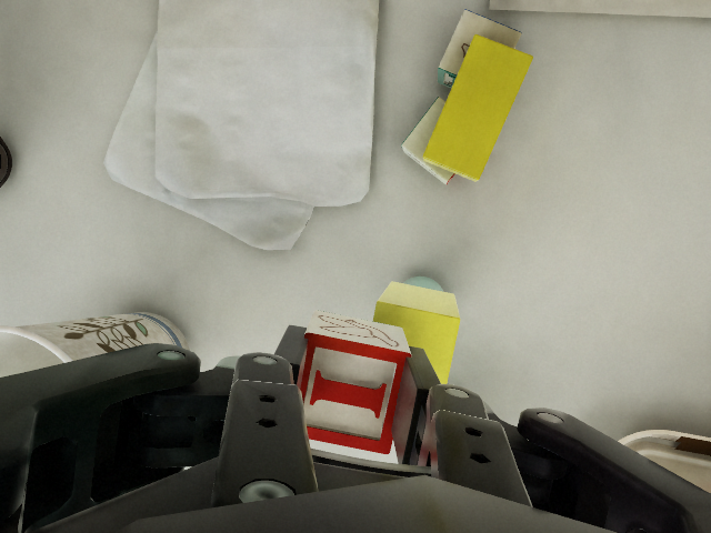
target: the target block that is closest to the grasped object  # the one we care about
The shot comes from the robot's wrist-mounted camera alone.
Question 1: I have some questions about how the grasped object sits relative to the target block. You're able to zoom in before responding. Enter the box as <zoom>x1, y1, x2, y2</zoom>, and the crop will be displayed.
<zoom>170, 190, 510, 530</zoom>
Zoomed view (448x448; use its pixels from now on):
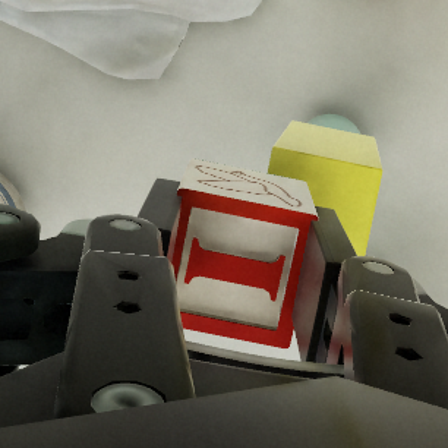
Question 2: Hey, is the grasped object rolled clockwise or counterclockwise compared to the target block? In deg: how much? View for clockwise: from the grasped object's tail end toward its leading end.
1 degree clockwise
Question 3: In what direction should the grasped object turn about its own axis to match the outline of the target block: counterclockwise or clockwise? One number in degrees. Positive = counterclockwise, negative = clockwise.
+1
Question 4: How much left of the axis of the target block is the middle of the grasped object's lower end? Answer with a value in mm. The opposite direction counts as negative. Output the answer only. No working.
+17.7
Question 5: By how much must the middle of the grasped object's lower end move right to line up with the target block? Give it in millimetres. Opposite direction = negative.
+17.7
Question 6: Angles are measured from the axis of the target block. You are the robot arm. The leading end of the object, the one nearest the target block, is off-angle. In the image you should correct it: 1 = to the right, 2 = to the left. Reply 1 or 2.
1
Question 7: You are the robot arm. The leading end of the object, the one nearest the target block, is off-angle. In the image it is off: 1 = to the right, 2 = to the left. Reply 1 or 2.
2
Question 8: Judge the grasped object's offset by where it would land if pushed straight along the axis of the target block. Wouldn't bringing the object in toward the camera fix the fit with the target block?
Yes
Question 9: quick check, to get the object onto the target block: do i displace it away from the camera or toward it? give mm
toward the camera, 7.9 mm
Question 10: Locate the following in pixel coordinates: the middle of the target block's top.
(316, 211)
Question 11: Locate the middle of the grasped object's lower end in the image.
(236, 226)
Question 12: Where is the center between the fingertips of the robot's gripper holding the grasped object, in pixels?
(236, 237)
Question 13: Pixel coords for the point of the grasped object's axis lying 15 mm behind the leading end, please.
(235, 246)
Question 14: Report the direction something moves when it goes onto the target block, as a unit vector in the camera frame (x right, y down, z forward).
[0.14, -0.09, 0.99]
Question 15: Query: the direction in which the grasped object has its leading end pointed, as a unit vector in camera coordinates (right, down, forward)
[0.01, -0.13, 0.99]
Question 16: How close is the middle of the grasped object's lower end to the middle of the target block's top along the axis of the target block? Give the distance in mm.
Hard to tell when looking along the axis: roughly 0 to 18 mm. A look from the side would settle it.
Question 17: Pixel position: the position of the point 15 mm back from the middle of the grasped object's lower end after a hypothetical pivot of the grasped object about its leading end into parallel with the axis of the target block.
(226, 244)
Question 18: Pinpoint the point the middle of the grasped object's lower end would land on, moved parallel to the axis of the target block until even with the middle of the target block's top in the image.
(243, 215)
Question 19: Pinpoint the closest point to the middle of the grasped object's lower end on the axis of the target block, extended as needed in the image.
(314, 223)
